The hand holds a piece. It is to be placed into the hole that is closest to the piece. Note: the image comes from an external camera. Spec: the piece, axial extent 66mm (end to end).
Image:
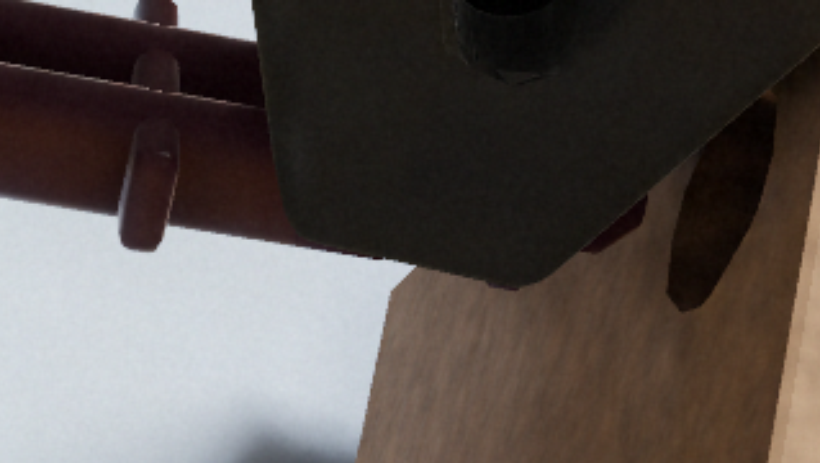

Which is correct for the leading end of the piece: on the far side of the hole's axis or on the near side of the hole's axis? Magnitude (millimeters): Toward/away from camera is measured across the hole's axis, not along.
5.0 mm to the far side
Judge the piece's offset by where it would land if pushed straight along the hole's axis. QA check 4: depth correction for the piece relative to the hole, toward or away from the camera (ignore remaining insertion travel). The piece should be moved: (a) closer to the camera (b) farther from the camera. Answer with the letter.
a
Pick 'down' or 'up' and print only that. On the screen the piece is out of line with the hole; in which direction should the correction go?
up
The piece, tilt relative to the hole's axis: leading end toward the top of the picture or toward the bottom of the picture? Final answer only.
up
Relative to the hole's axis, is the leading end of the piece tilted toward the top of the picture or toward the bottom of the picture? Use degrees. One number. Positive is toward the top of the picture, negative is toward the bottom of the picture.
9
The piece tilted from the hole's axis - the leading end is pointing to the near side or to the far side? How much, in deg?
4° to the near side
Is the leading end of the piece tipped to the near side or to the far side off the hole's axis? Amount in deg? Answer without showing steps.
4° to the near side
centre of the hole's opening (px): (721, 197)
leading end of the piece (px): (641, 206)
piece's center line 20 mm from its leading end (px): (279, 144)
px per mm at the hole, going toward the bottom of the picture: 18.9
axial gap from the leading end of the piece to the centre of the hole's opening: 2.5 mm
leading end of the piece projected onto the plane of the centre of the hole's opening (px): (683, 220)
